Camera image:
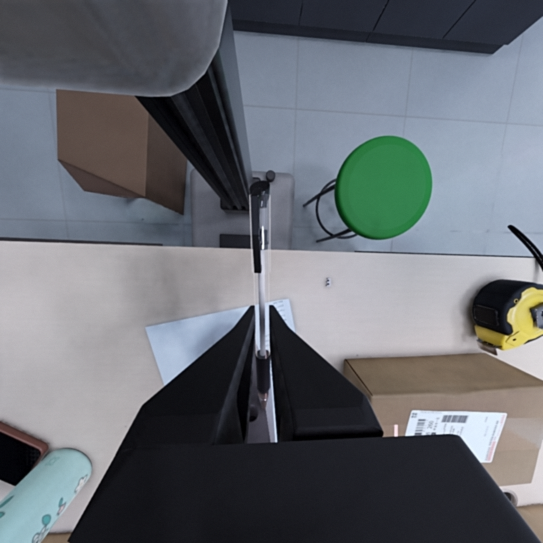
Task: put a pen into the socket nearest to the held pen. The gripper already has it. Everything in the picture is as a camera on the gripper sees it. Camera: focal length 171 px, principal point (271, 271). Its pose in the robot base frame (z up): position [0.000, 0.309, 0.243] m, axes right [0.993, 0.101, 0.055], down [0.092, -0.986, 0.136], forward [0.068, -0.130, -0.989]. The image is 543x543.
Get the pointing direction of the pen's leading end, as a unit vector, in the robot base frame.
[0.11, -0.99, -0.13]
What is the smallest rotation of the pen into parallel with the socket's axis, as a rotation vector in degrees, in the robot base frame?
[13, 2, -1]
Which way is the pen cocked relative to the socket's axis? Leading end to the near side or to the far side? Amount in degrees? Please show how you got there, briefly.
If it were straight, the pen would be seen about 22° from end-on
It's seen about 36° from end-on
Its back end leans 36 - 22 = 14° to the far side, so its leading end points to the near side
So: 14° to the near side
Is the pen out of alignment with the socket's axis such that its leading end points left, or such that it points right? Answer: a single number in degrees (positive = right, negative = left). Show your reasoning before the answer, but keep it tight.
Leading end at (263, 410)
50 mm back along its center line: (262, 357)
If it were straight, that would be at (264, 372)
The difference has a component of 0.7 px left
At about 1.48 px/mm, that's 0.7 / 1.48 = 0.5 mm
Its back end leans asin(0.5 / 50) = 1° that way, so its leading end points right
So: 1
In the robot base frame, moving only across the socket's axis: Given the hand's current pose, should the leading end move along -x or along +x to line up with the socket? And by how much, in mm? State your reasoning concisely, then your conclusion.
Move right ≈ -9.9 mm, along [0.99, 0.11, -0.04]
Move to the far side ≈ -0.1 mm, along [-0.08, 0.35, -0.93]
x: -9.9 × 0.99 + -0.1 × -0.08 = -9.8 mm
So: 9.8 mm -x
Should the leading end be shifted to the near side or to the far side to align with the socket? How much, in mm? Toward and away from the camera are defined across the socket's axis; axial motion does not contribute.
0.1 mm to the near side
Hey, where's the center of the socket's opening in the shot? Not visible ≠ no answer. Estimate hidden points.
(251, 412)
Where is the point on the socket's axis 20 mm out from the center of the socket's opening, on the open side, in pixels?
(250, 399)
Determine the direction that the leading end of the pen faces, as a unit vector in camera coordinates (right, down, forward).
[0.00, 0.96, 0.26]
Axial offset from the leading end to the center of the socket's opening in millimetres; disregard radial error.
1.4 mm
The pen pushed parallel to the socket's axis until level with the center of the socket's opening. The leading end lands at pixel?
(263, 411)
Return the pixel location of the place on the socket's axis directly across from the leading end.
(251, 412)
